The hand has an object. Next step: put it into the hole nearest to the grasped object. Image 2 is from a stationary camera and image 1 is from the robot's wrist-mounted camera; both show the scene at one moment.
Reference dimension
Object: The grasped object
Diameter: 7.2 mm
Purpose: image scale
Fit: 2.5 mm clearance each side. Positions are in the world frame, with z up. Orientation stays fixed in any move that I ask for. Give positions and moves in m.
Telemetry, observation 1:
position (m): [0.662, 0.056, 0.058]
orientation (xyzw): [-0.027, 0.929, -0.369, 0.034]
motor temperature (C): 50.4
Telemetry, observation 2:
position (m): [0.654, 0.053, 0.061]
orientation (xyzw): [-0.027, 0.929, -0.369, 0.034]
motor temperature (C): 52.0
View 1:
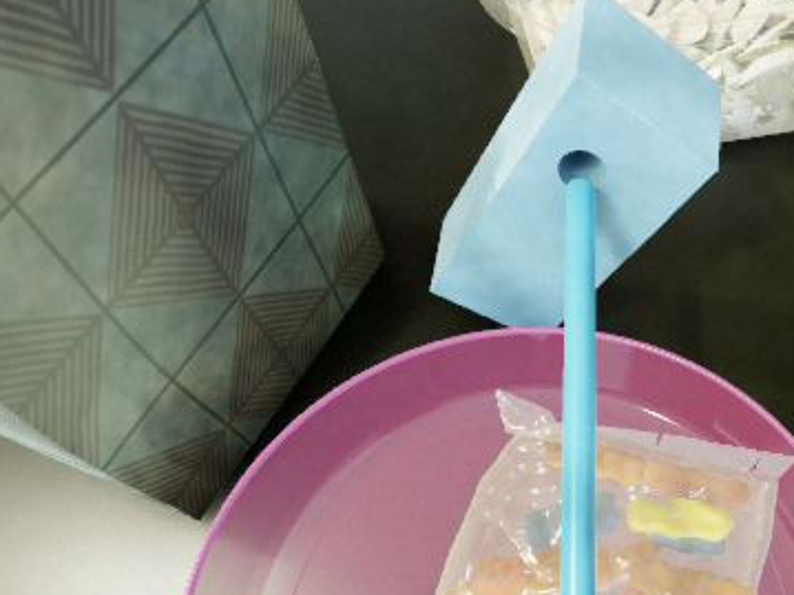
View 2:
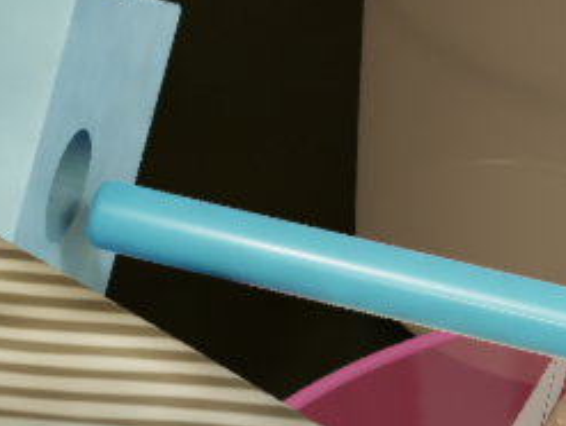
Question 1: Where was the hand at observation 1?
[0.662, 0.056, 0.058]
